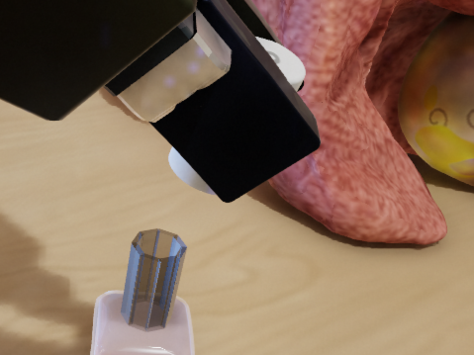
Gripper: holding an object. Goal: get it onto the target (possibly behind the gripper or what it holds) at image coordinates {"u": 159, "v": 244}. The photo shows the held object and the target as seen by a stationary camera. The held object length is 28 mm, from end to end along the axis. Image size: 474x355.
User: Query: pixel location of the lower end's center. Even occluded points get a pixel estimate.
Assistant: (206, 169)

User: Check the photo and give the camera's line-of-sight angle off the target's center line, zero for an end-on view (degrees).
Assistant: 53

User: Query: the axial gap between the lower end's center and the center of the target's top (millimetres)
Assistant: 24.1

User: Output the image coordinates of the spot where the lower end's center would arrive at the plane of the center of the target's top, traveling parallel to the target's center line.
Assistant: (187, 256)

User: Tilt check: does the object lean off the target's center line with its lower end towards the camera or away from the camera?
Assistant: Away

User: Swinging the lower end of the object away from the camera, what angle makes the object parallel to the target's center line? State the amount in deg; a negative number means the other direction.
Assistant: -2

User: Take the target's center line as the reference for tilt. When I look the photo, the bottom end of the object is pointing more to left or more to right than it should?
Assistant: left

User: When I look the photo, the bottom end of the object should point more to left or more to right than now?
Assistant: right

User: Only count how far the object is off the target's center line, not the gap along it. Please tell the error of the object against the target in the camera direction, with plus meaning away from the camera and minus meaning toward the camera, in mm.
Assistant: -2.5 mm
